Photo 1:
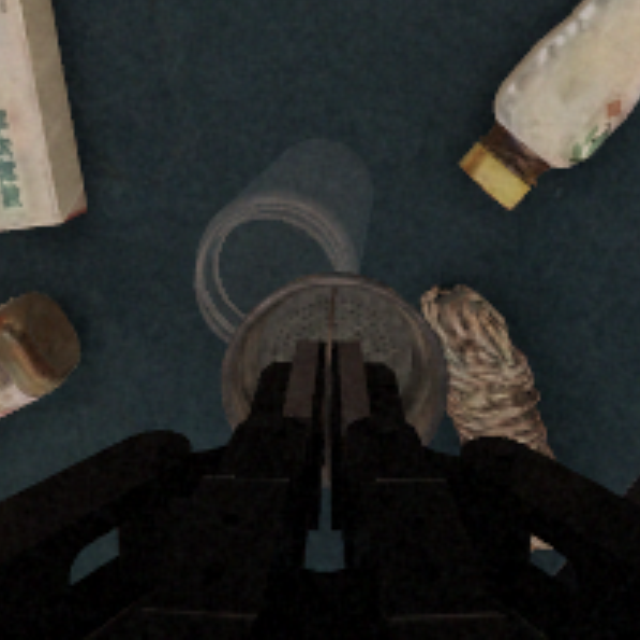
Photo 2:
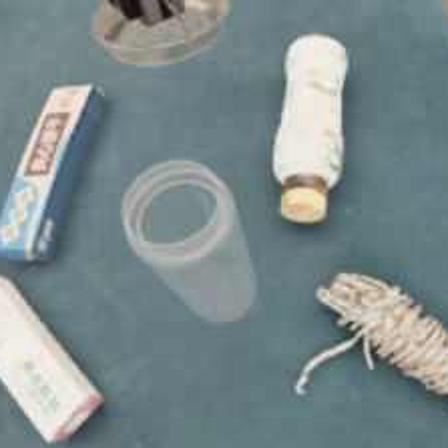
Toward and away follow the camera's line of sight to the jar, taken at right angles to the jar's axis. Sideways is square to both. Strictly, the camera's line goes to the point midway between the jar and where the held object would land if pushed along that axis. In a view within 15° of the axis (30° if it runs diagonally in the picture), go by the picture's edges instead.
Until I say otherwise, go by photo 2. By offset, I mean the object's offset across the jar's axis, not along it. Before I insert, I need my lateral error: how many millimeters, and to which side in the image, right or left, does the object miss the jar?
30.4 mm, right
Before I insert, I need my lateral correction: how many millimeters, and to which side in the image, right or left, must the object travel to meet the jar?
30.4 mm, left
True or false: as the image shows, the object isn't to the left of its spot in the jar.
True
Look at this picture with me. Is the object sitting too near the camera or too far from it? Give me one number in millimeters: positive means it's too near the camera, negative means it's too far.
-23.0 mm
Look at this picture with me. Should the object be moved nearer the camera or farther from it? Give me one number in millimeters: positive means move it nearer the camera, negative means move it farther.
+23.0 mm
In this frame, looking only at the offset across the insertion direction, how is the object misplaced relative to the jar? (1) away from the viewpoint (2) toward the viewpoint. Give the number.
1
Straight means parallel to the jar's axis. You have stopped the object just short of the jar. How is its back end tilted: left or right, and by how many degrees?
Right, 5°
